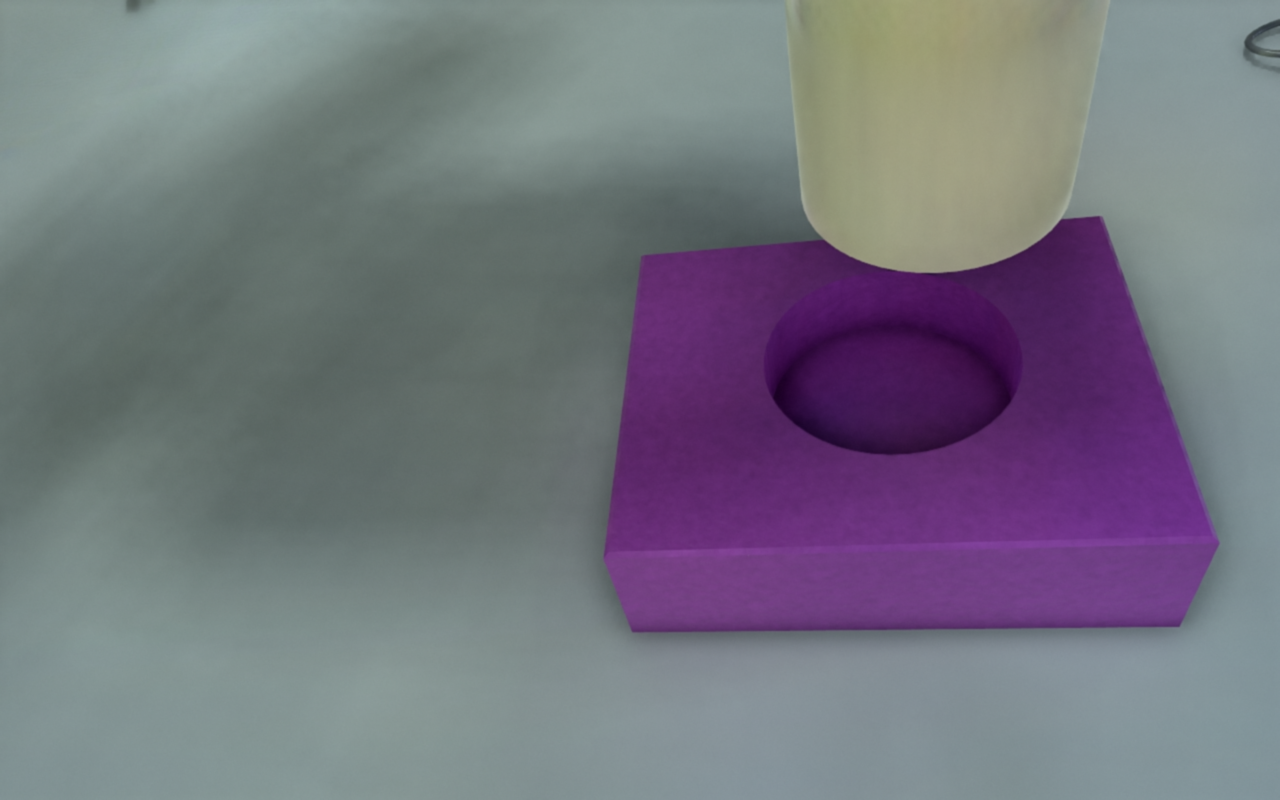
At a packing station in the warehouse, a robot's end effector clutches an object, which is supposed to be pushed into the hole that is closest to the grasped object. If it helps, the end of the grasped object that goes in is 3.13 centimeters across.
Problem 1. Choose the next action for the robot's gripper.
Move the object 4.7 mm left and 2.9 mm closer to the camera. Then push it straight in.
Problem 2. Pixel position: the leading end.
(931, 201)
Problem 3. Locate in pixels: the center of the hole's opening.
(888, 355)
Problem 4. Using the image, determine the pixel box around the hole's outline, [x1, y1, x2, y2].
[764, 271, 1022, 454]
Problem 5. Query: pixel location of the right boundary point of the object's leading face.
(1060, 198)
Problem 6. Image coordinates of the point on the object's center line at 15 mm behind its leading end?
(937, 92)
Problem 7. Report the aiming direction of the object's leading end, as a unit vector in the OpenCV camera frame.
[0.18, 0.65, 0.74]
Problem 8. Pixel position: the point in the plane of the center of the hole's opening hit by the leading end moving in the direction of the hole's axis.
(924, 341)
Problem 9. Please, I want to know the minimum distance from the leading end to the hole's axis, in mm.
5.5 mm
